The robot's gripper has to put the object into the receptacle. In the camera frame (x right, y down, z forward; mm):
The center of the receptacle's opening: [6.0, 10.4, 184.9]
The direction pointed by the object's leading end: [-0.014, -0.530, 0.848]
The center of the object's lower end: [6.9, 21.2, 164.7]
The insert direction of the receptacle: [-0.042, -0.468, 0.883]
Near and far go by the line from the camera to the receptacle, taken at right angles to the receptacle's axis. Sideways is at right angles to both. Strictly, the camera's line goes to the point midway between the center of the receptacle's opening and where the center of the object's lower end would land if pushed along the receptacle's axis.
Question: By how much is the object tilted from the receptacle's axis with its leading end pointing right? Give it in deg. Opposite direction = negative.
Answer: 2
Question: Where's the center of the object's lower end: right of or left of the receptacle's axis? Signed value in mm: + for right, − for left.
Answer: 0
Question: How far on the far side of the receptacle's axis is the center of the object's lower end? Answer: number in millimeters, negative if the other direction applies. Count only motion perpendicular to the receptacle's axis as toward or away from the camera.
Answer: 0
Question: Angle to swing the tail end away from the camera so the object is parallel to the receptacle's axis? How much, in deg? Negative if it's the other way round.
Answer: -4
